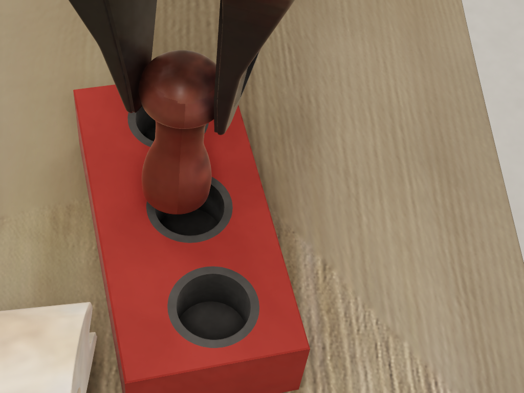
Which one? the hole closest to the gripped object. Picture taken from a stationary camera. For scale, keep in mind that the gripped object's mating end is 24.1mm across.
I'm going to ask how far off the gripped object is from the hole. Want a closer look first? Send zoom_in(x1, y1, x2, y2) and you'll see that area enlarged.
zoom_in(70, 10, 350, 290)
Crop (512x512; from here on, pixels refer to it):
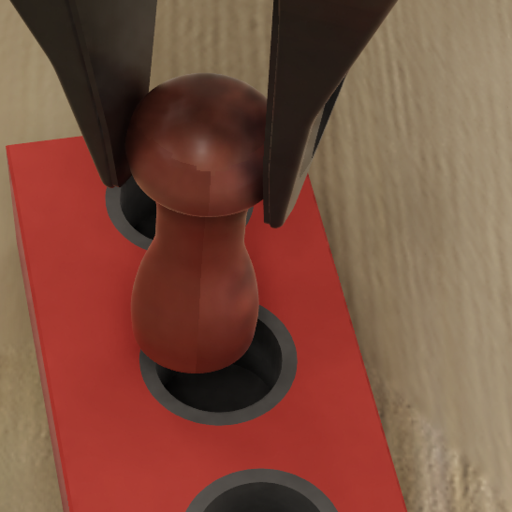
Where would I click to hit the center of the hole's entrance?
(218, 358)
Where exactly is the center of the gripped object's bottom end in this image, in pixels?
(193, 328)
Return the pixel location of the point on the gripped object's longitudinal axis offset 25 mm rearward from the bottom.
(199, 238)
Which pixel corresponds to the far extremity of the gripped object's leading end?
(194, 282)
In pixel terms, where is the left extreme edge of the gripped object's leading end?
(131, 325)
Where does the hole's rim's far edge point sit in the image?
(219, 306)
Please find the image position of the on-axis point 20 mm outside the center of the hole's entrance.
(221, 298)
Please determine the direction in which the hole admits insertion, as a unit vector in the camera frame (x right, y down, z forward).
[-0.08, 0.57, 0.82]
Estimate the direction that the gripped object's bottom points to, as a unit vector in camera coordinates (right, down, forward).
[-0.11, 0.65, 0.75]
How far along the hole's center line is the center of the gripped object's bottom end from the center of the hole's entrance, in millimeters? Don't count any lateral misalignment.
8.2 mm
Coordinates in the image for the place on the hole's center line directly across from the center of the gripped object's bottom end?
(219, 334)
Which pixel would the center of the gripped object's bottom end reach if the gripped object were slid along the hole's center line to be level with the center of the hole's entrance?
(192, 352)
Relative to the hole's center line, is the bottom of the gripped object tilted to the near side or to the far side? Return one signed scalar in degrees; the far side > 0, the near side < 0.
-6
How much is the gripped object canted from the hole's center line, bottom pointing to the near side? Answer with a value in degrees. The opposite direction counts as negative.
6
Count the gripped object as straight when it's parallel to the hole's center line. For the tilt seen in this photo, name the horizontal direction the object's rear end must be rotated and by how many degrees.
Left, 2°
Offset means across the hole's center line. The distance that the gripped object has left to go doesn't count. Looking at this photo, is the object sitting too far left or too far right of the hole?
It's sitting too far left.
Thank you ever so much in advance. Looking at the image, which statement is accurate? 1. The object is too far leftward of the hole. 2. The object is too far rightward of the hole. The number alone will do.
1
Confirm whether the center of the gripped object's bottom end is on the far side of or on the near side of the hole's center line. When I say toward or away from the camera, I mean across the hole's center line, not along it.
Far side
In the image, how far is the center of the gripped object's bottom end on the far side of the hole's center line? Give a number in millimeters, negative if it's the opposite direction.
1.3
